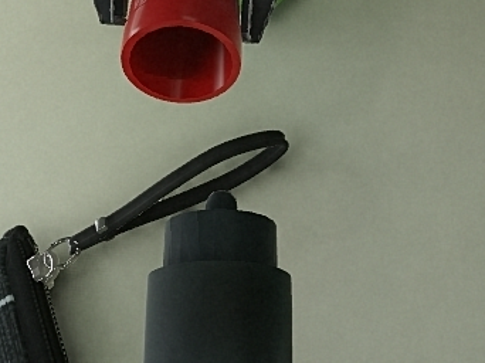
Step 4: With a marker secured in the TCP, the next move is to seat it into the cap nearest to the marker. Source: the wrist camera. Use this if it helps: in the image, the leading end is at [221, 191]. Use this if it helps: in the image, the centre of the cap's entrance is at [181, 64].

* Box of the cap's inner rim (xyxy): [129, 25, 232, 98]
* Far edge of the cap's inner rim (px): [180, 98]
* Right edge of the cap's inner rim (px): [233, 66]
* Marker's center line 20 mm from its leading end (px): [218, 340]
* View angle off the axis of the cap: 45°
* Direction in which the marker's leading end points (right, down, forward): [-0.01, -0.89, 0.46]
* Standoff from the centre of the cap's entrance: 24.3 mm
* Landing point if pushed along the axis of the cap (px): [223, 67]
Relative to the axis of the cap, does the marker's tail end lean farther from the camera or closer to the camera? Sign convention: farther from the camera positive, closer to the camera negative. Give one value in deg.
15
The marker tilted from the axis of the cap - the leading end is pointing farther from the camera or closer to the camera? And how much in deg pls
Closer, 15°
